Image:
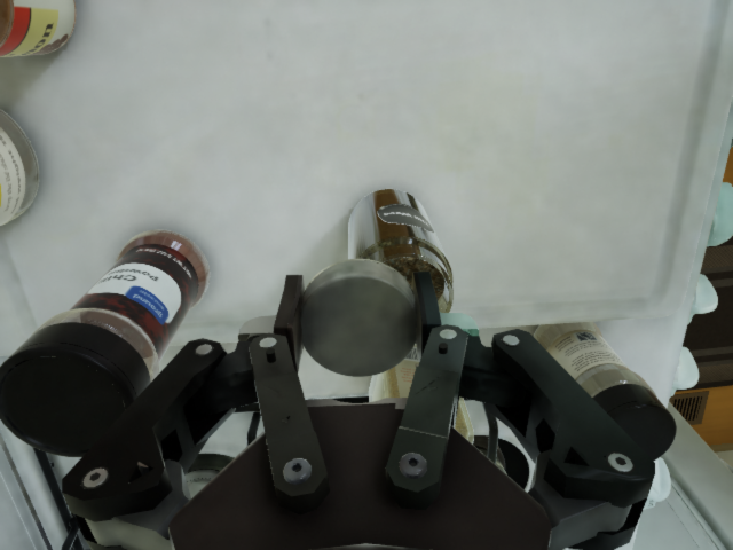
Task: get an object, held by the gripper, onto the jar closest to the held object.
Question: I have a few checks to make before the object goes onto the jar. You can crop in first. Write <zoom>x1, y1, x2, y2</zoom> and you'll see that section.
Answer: <zoom>250, 110, 590, 450</zoom>
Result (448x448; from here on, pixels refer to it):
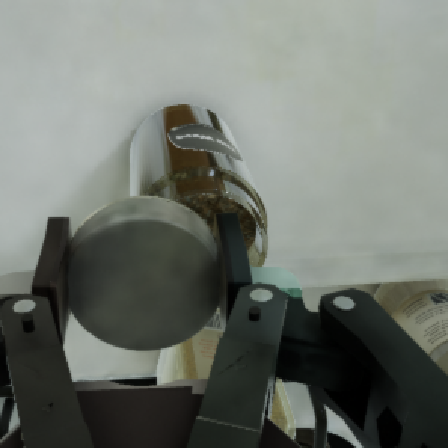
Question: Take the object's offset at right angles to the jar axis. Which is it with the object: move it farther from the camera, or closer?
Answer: Move it closer to the camera, 1 mm.
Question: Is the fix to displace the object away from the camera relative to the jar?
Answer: No
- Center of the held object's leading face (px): (143, 263)
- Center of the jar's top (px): (203, 249)
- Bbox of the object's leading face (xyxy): [67, 194, 220, 326]
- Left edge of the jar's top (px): (138, 257)
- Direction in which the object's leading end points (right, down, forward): [-0.01, -0.45, 0.89]
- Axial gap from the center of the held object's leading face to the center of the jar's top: 2 mm
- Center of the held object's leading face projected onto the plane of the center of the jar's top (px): (143, 259)
